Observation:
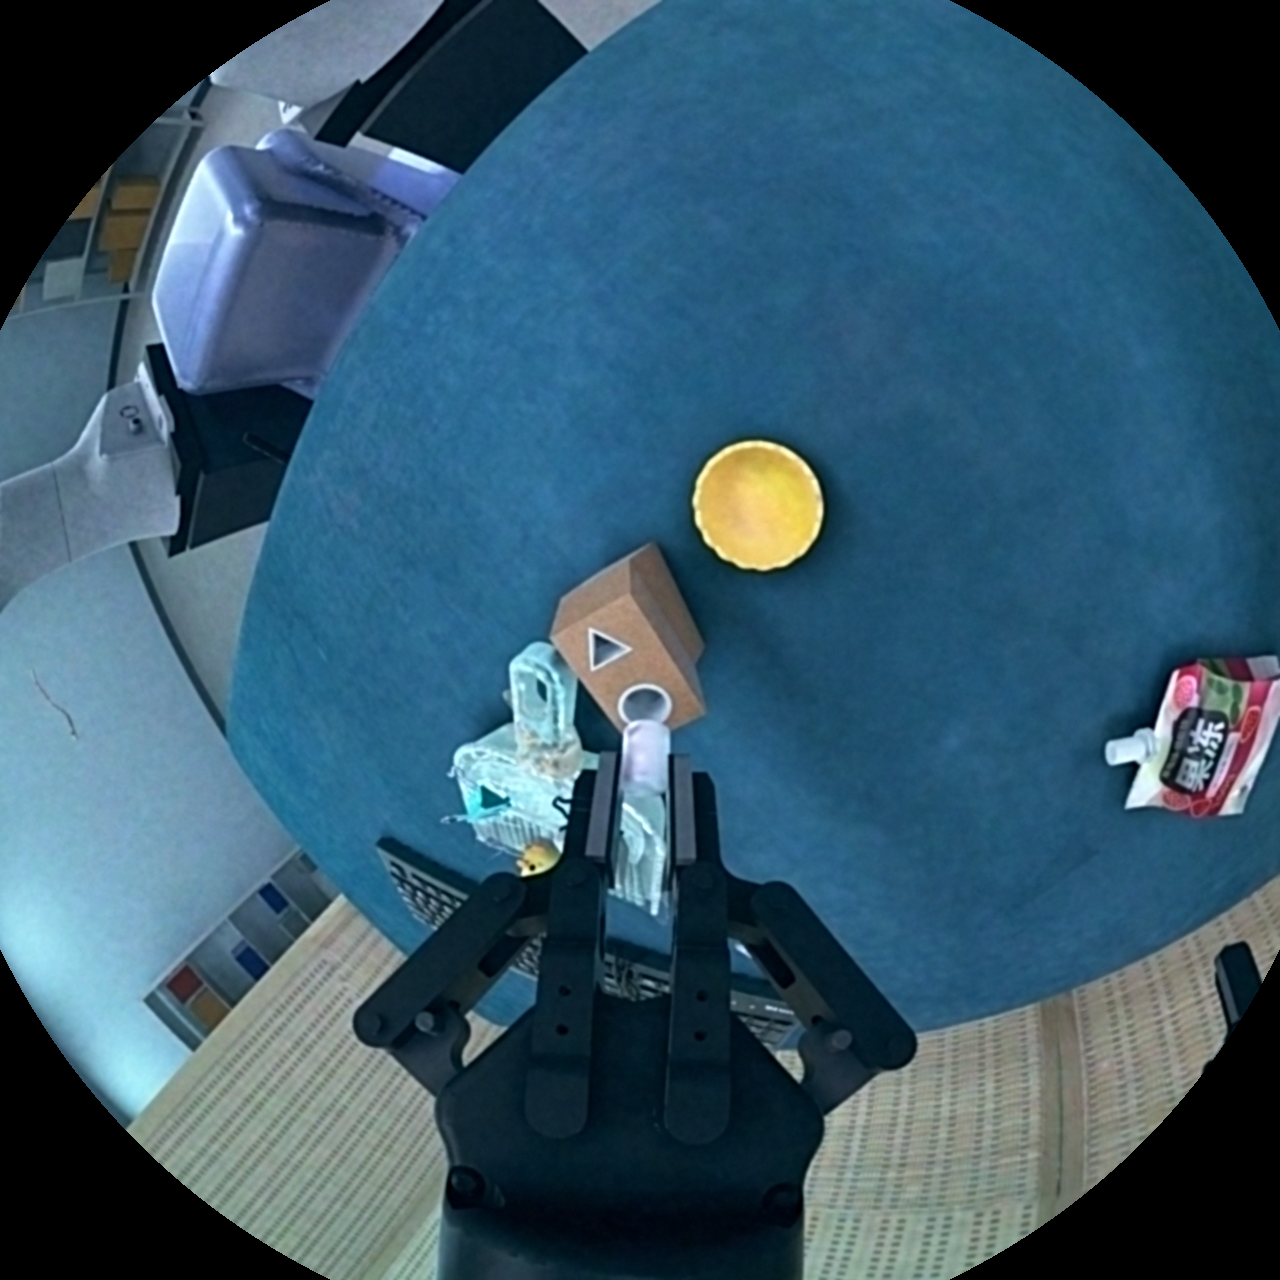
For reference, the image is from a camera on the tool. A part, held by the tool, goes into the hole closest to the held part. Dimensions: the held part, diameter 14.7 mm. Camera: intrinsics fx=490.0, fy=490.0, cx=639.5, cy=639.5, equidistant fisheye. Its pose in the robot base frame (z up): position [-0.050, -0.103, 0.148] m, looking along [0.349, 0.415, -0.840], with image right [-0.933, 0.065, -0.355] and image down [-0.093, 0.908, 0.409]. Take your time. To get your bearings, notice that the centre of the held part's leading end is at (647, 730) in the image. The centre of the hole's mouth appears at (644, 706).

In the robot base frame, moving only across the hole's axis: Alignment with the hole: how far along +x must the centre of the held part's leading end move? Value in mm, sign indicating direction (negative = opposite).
0.1
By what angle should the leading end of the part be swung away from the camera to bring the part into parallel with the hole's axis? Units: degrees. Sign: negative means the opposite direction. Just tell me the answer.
22
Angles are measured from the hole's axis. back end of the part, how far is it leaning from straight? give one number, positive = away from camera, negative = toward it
+22°
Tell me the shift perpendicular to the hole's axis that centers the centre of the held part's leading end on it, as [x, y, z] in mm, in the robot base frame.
[0.1, 0.1, 0.1]
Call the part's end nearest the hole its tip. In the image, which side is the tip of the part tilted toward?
Right
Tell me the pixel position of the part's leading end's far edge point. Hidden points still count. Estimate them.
(648, 741)
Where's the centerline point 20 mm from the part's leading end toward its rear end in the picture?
(644, 785)
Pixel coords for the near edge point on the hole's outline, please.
(643, 688)
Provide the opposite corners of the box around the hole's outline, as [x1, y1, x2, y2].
[622, 688, 667, 724]
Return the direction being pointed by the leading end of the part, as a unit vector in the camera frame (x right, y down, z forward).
[0.04, -0.75, 0.66]
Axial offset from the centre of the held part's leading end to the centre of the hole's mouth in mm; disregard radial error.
13.5 mm
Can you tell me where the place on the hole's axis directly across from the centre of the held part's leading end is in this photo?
(646, 730)
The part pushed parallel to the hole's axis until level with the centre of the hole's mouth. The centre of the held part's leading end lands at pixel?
(645, 706)
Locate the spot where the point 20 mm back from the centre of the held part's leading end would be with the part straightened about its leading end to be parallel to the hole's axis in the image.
(650, 770)
